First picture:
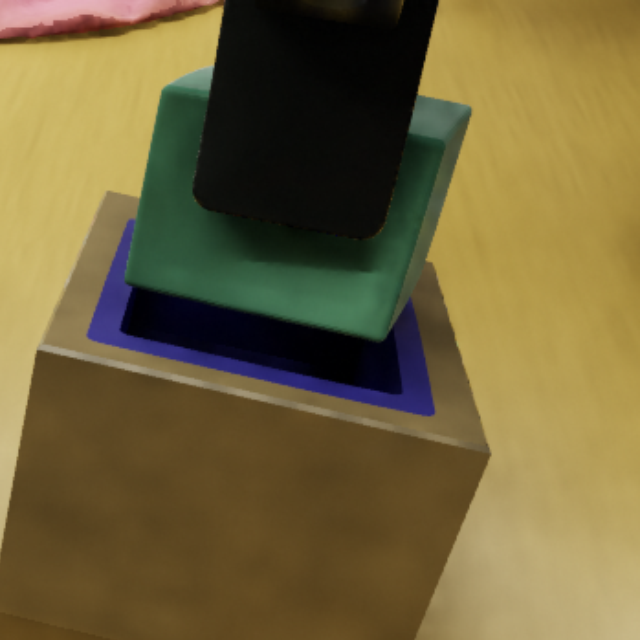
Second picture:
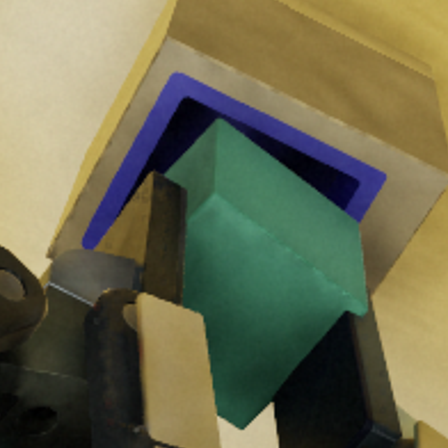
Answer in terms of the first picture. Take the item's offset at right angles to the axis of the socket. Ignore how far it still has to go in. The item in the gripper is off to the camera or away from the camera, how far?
Away from the camera, 1 mm.
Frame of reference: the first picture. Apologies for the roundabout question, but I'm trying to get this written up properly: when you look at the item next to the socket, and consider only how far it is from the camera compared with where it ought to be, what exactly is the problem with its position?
It's too far from the camera
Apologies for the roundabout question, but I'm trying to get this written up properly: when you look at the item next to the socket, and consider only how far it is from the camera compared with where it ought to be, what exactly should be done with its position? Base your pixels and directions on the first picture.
Move it closer to the camera
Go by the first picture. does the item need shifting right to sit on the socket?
no
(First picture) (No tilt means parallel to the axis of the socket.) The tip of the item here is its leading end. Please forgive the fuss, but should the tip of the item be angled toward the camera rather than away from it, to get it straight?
No
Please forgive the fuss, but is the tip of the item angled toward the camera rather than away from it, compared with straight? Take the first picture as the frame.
Yes
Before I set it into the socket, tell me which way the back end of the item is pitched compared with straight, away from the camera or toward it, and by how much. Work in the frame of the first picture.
Away from the camera by 4°
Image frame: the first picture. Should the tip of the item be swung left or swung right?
It should be swung left.
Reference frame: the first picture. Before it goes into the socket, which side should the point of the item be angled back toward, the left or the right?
It should be angled back toward the left.
